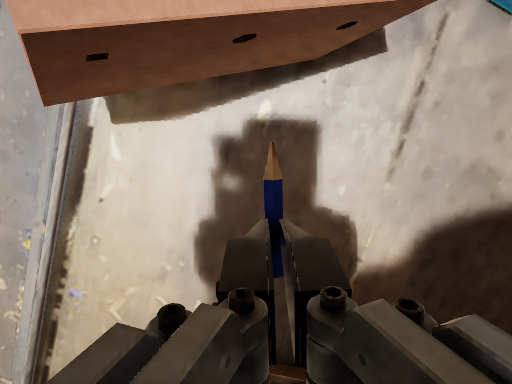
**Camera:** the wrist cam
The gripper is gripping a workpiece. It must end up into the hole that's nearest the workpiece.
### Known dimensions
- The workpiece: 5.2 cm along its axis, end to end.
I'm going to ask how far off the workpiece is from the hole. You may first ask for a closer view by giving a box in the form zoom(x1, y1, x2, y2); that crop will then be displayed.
zoom(120, 0, 390, 270)
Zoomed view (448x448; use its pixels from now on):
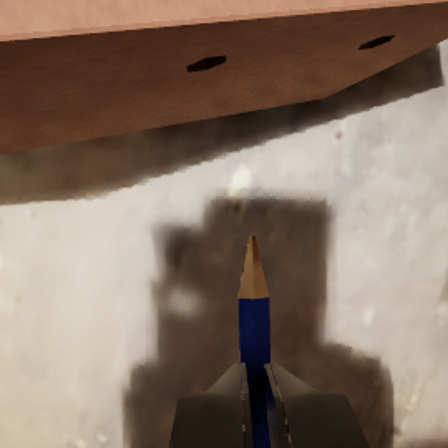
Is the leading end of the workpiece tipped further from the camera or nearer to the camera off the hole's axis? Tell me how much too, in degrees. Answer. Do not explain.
nearer, 1 deg
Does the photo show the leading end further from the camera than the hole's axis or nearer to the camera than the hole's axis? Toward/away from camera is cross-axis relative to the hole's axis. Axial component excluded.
further
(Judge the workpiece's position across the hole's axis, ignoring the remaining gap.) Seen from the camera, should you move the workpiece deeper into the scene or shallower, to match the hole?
Shallower
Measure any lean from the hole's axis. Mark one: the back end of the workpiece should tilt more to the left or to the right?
right
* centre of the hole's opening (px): (206, 64)
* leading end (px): (252, 235)
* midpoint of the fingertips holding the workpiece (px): (254, 371)
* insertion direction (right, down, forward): [-0.25, -0.95, -0.17]
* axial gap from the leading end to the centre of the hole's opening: 34.5 mm
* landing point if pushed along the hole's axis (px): (211, 74)
